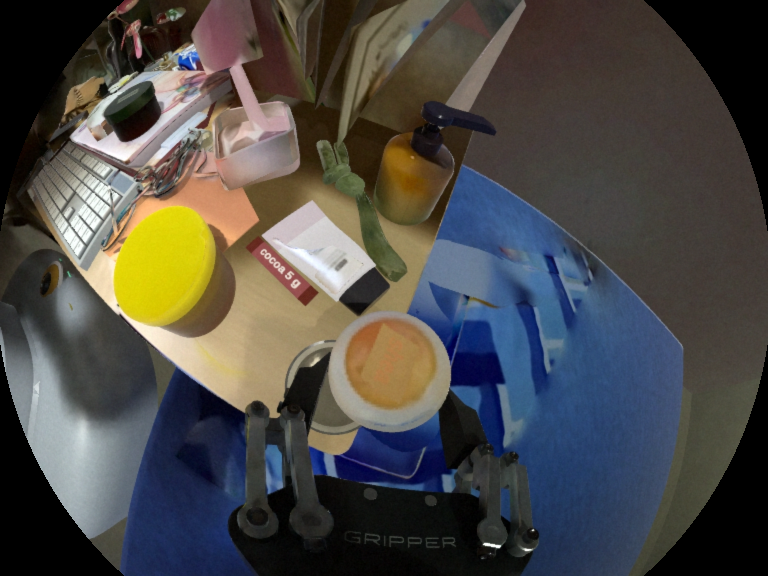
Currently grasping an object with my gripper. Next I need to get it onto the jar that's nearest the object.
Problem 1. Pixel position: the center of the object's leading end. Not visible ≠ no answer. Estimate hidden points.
[387, 373]

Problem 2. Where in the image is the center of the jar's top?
[333, 387]

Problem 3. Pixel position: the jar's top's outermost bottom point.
[332, 435]

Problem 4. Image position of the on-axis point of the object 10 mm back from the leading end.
[391, 370]

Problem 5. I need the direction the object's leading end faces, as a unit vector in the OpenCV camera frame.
[-0.22, 0.46, 0.86]

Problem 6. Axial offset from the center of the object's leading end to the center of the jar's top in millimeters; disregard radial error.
Hard to tell from nearly end-on: about 3 to 21 mm. A look from the side would help.

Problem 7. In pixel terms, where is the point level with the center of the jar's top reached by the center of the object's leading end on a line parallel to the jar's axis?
[382, 374]

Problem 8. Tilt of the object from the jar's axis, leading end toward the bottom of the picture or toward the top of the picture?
Down

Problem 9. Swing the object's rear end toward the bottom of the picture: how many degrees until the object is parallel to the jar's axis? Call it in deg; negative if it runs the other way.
7.4

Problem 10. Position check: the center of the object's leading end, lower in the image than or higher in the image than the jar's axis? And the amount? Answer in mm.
9.4 mm higher

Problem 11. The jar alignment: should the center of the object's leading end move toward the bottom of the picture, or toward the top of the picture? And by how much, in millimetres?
9.4 mm down

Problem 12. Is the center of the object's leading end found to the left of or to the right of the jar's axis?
Right

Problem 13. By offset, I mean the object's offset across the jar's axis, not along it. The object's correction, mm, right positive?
-31.5 mm
